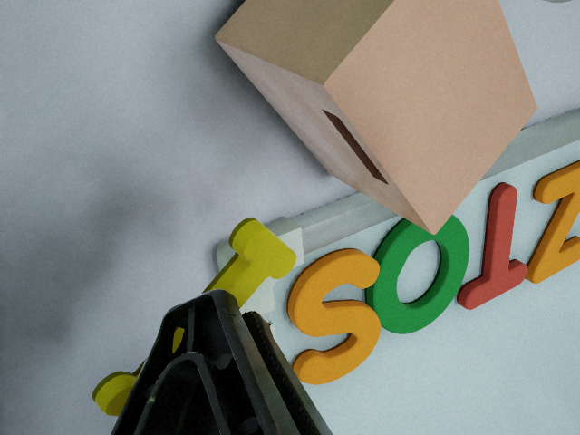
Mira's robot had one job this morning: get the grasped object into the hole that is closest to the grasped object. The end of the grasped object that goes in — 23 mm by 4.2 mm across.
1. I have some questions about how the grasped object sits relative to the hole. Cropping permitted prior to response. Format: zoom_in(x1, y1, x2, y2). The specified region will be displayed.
zoom_in(110, 90, 440, 420)
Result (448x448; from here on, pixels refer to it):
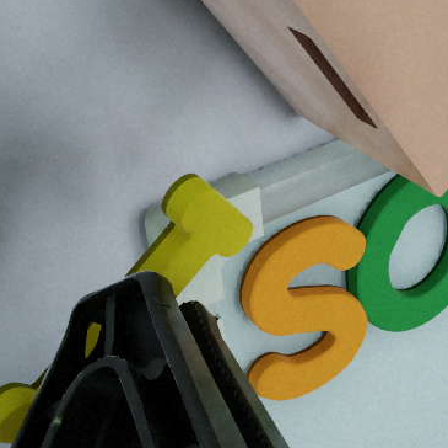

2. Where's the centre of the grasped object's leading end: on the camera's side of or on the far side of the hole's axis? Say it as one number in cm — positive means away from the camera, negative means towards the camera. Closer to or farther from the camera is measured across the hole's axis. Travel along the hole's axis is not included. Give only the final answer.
0.0

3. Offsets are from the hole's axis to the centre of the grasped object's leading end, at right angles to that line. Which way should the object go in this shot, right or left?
It should go right.

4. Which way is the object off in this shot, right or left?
It's off to the left.

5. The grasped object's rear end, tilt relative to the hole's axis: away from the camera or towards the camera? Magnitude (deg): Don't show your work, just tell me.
0°

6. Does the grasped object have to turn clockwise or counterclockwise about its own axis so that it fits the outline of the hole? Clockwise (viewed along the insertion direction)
Counterclockwise

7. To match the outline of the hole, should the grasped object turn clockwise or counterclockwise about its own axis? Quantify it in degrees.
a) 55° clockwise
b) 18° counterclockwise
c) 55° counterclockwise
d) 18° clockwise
b
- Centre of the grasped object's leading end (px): [228, 199]
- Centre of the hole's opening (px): [335, 81]
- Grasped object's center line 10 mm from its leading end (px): [184, 252]
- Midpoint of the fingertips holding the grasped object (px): [142, 306]
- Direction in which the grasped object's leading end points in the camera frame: [0.64, -0.76, 0.07]
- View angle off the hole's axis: 77°
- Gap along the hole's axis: 2.4 cm
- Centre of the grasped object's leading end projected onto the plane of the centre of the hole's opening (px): [330, 77]
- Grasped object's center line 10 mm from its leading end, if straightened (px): [184, 252]
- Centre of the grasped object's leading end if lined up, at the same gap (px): [233, 203]
